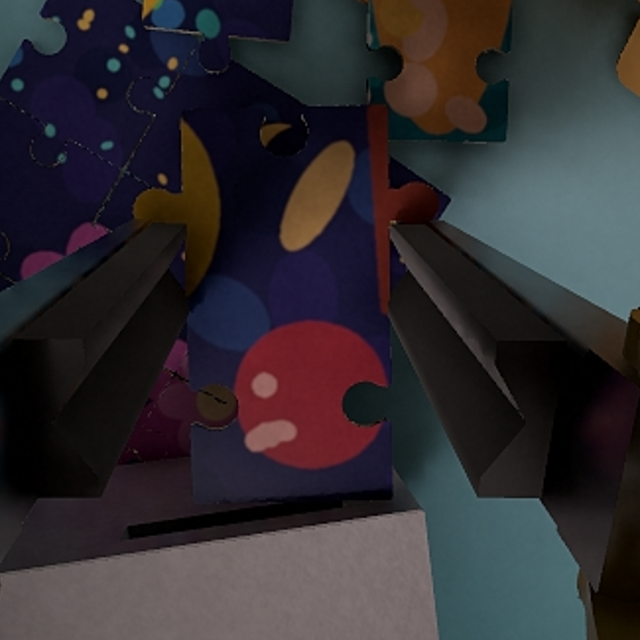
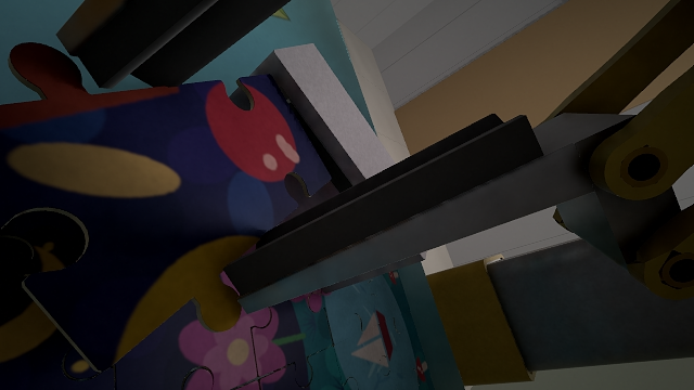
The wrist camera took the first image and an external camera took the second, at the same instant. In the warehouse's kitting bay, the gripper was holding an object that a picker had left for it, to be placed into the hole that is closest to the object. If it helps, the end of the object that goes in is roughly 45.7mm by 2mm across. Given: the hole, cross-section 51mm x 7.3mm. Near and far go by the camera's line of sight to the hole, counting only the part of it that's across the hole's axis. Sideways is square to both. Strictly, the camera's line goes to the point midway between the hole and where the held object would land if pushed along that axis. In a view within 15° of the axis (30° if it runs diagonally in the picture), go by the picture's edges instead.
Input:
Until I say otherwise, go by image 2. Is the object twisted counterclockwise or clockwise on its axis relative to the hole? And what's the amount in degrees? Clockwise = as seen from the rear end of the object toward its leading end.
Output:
Clockwise, 4 degrees
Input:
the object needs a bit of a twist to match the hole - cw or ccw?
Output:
ccw
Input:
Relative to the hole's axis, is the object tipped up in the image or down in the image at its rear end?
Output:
Up
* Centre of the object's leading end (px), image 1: (292, 500)
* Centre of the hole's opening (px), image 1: (234, 516)
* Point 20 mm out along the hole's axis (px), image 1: (223, 431)
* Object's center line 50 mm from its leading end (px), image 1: (287, 282)
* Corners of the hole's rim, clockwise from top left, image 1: (126, 526), (341, 494), (346, 506), (119, 540)
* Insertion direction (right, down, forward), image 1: [0.12, 0.99, 0.06]
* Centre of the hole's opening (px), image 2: (321, 156)
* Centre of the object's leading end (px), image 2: (300, 129)
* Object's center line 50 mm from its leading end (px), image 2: (202, 172)
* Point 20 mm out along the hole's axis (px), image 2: (300, 177)
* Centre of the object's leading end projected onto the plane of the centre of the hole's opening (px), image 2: (303, 127)
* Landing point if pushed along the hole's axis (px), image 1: (293, 510)
